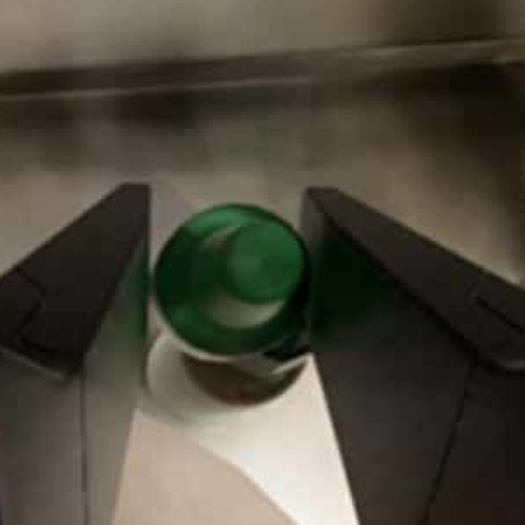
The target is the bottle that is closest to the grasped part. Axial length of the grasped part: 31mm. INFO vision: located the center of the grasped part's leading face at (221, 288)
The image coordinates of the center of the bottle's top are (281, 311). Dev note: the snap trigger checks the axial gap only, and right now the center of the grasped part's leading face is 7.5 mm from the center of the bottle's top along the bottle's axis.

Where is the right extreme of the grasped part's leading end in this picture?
(294, 288)
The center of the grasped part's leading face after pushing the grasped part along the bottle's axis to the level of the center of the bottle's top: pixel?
(210, 303)
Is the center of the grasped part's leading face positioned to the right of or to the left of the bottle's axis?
Left
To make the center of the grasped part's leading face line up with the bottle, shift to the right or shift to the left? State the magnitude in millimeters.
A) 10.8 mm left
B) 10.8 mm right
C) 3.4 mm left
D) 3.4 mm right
B
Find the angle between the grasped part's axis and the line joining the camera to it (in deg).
8°
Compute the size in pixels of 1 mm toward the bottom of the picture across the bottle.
6.4
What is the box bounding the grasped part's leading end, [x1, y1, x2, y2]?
[148, 217, 294, 361]
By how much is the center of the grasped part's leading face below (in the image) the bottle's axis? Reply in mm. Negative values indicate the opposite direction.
-1.1
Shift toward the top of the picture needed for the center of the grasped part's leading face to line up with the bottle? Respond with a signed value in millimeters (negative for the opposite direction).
-1.1
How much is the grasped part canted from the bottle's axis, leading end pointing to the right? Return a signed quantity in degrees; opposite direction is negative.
8
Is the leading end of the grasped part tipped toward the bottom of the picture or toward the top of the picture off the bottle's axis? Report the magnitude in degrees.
Up, 11°
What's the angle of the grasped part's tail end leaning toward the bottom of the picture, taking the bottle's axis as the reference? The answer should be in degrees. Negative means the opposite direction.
11
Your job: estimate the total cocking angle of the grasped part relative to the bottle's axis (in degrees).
14°
